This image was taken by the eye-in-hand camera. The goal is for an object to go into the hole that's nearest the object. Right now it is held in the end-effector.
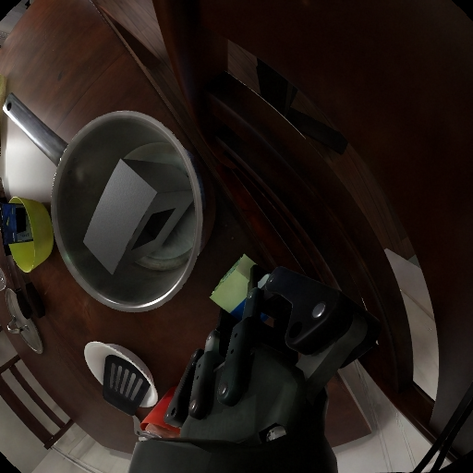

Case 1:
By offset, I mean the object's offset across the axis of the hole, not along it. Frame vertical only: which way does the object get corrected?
Toward the bottom
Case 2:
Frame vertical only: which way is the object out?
Toward the top
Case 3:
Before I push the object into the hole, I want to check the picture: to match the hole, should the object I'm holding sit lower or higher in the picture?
lower
